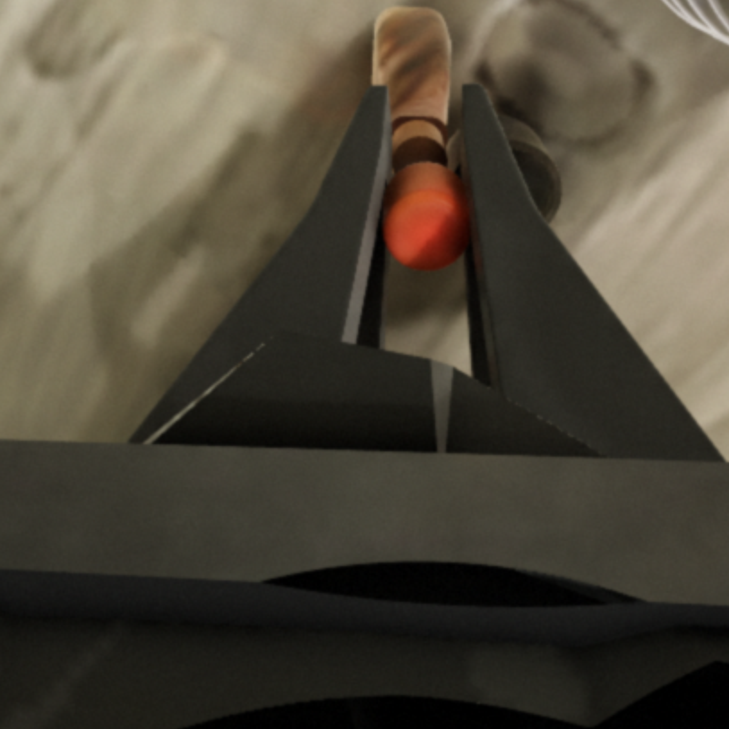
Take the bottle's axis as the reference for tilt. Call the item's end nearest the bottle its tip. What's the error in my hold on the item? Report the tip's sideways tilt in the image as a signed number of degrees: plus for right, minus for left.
3°
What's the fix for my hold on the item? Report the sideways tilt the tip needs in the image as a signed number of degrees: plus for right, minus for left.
-3°
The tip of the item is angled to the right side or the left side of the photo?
It is angled to the right side.
